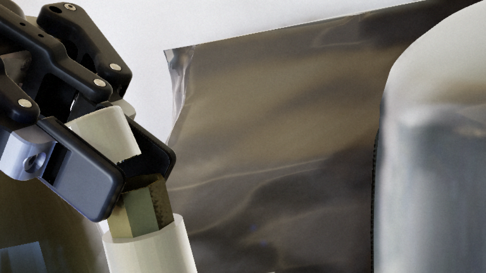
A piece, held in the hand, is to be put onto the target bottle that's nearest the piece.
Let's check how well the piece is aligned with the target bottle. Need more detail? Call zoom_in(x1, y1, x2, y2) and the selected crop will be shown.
zoom_in(40, 70, 220, 250)
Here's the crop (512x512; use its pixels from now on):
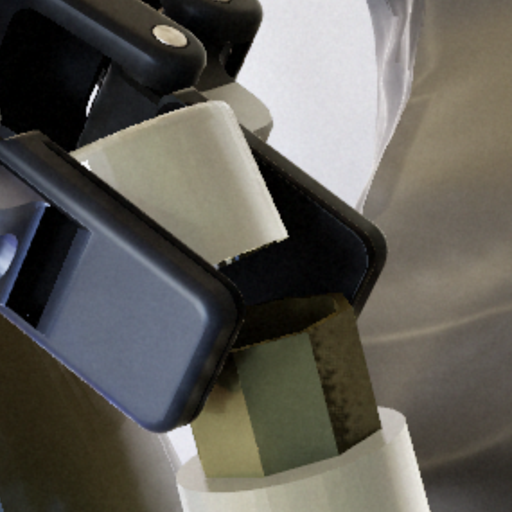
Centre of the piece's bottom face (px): [178, 282]
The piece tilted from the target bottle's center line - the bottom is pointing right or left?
Right
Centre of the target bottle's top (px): [258, 323]
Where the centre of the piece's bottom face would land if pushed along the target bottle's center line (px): [192, 333]
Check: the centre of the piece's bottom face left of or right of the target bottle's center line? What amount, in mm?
8.6 mm left
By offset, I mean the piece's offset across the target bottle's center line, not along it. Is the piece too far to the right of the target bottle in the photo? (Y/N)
N
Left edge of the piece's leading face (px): [67, 328]
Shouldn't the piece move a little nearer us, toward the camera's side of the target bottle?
Yes
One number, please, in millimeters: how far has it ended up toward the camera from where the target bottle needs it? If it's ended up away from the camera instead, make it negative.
-3.9 mm
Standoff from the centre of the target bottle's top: 7.1 mm
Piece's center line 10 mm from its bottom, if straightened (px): [159, 208]
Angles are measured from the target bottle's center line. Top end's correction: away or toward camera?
toward
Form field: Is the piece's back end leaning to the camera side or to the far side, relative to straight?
The back end leans 13° to the far side.
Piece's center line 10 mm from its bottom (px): [149, 211]
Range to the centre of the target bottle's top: 34.4 cm
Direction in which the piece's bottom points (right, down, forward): [0.39, 0.92, 0.00]
